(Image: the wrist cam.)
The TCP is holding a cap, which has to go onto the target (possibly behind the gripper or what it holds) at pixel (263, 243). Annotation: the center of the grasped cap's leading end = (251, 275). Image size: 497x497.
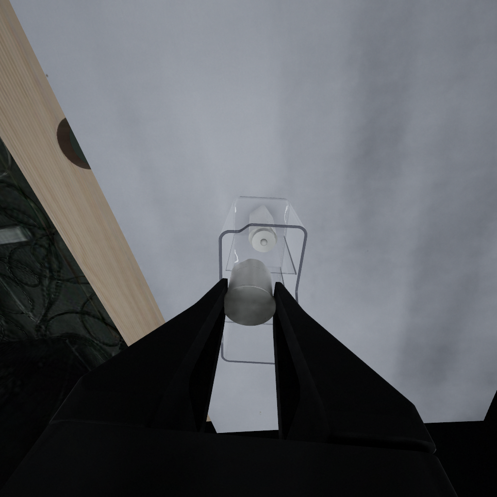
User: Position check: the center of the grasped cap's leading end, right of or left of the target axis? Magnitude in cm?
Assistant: Left, 0.91 cm
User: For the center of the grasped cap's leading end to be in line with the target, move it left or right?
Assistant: Right
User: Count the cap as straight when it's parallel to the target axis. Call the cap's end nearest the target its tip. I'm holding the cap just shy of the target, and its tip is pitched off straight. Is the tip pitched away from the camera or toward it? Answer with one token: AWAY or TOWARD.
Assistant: TOWARD
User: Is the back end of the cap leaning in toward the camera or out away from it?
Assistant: away
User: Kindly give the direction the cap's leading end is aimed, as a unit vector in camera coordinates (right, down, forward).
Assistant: [0.05, -0.49, 0.87]
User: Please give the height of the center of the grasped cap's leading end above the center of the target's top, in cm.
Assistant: 4.62 cm
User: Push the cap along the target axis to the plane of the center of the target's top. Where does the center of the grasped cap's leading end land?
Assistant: (252, 243)
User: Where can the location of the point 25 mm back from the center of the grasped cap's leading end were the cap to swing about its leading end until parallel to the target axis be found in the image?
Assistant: (250, 303)
